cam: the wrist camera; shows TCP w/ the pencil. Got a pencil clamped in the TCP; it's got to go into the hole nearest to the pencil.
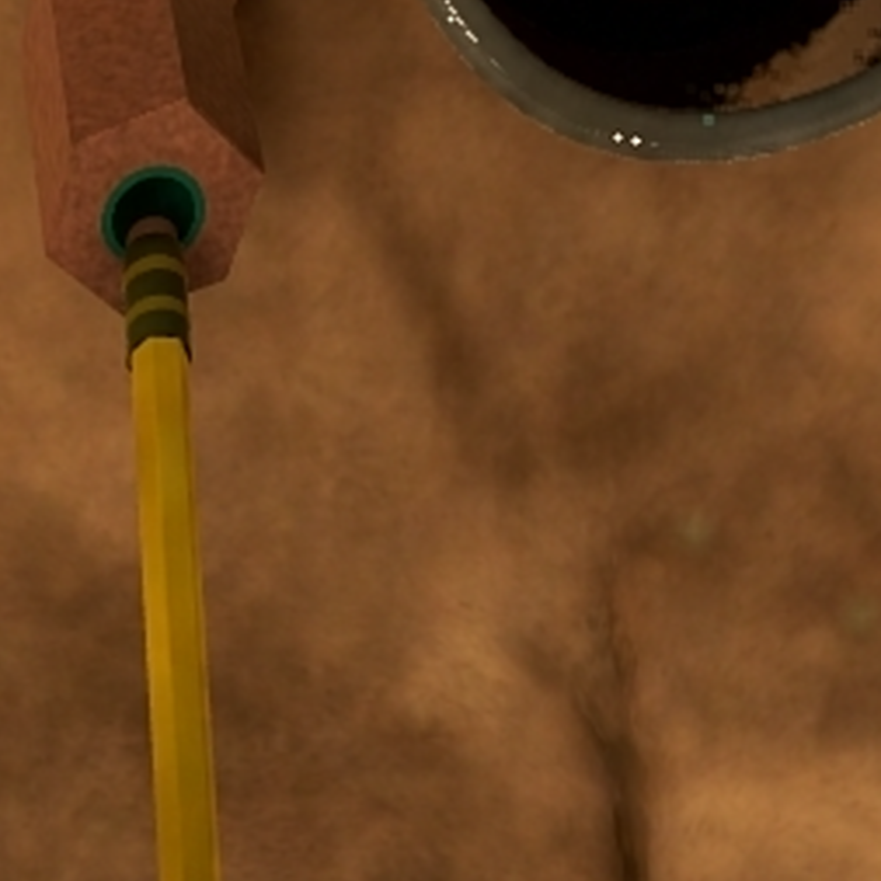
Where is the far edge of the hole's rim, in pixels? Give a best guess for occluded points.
(159, 255)

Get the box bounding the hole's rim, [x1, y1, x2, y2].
[111, 175, 195, 257]

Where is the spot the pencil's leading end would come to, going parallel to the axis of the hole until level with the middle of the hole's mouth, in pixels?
(151, 229)

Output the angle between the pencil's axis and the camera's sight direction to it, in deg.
46.8

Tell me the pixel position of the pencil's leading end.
(151, 231)

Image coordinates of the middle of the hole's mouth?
(153, 217)

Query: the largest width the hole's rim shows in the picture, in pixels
89

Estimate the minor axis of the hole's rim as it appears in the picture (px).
76

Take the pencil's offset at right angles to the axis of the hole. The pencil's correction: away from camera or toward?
Toward the camera.

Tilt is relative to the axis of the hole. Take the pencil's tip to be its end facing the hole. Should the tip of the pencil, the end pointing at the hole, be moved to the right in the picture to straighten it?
No

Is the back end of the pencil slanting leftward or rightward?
It slants leftward.

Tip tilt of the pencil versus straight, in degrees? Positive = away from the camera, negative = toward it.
-8.4°

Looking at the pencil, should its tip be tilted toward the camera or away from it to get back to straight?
away

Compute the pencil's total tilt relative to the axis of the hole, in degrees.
9.7
